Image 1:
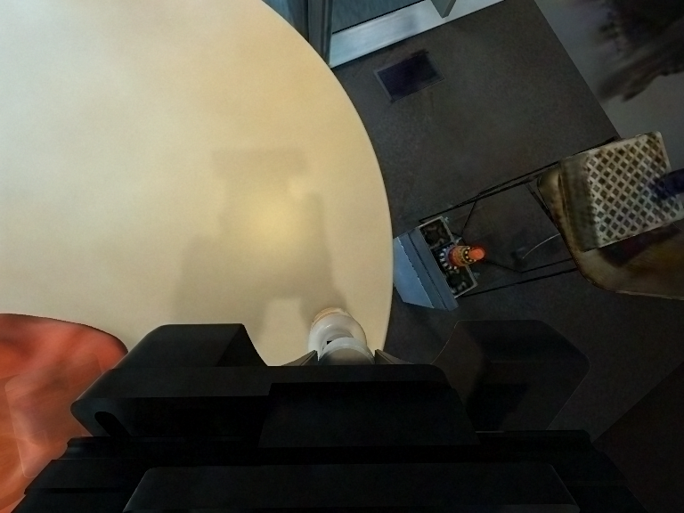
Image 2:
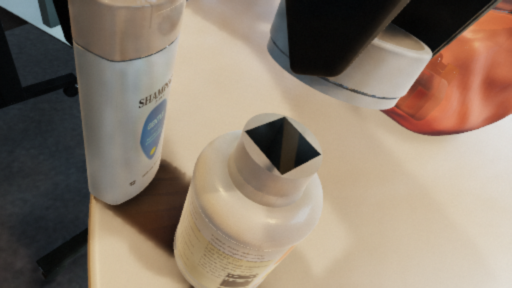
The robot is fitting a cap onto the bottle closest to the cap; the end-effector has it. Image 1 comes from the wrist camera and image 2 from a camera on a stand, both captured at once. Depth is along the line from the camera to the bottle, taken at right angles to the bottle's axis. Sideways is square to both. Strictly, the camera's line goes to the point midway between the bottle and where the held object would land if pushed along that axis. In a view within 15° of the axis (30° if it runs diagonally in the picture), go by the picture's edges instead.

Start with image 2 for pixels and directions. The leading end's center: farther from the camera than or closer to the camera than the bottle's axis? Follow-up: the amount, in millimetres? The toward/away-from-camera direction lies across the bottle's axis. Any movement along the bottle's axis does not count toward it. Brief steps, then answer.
Image 2: leading end at (331, 69), bottle at (283, 143)
Image 1: leading end at (346, 364), bottle at (340, 352)
Let g be the gap along the axis, d the offset away from image 2's camera, and s the offset to the right in image 2
s ≈ 1.3 mm
In image 2 it looks 24.2 mm out along the axis: 0.74 g + 0.67 d - 0.01 s = 24.2
In image 1 it looks 2.2 mm across the axis (right is positive): -0.98 d - 0.22 s = 2.2
Solving: g = 35.0 mm, d = -2.5 mm
Final answer: 2.5 mm closer
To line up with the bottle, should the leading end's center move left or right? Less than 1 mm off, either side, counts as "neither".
left
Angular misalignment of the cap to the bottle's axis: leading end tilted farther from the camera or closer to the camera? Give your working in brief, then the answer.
If it were straight, the cap would be seen about 64° from end-on
It's seen about 73° from end-on
Its back end leans 73 - 64 = 9° farther from the camera, so its leading end points closer to the camera
Final answer: closer
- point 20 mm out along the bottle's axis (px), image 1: (342, 360)
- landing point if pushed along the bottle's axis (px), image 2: (284, 149)
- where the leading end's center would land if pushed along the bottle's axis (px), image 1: (341, 349)
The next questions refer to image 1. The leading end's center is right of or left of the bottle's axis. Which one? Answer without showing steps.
right
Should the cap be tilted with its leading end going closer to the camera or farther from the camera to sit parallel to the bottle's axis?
farther
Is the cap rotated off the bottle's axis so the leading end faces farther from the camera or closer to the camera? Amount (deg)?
5° closer
